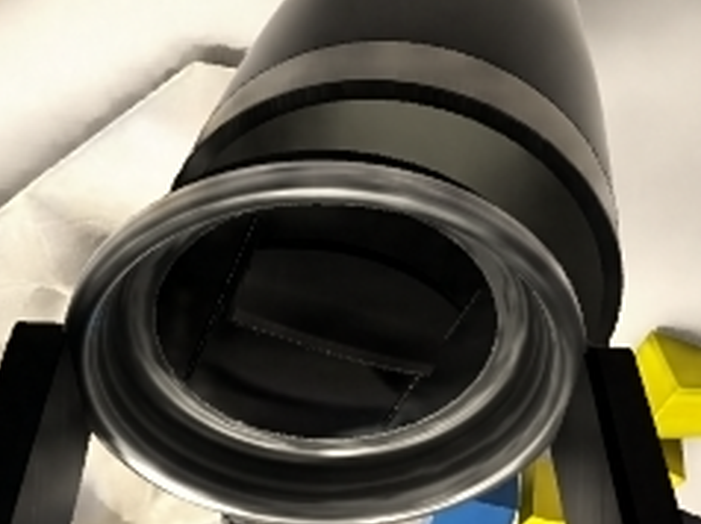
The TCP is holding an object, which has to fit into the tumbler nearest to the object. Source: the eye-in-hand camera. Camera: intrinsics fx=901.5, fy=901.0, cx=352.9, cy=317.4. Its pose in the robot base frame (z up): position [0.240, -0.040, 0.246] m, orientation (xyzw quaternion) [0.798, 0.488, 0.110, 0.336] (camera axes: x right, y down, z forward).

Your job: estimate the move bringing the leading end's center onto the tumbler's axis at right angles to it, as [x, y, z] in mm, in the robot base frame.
[4.0, 5.7, 0.0]

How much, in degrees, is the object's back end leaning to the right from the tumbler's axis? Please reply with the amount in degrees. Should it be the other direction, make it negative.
9.5

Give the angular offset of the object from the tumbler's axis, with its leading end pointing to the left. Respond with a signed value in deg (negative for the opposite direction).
9.5

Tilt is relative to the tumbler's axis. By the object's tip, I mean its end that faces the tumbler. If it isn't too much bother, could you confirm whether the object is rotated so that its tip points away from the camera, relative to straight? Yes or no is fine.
No

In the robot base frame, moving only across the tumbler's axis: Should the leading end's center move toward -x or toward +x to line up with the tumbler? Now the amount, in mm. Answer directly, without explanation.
+x, 4.0 mm

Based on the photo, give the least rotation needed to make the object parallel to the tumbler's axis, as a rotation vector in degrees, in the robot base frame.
[5, -8, 0]

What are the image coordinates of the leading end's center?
(326, 327)

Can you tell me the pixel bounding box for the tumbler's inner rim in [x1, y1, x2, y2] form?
[175, 100, 603, 440]

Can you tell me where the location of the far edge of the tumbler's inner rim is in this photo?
(346, 433)

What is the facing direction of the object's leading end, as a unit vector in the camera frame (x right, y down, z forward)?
[0.00, -0.71, 0.71]

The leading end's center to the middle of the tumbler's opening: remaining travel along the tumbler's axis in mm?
9.3 mm

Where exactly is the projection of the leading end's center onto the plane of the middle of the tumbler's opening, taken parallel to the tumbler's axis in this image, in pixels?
(337, 288)
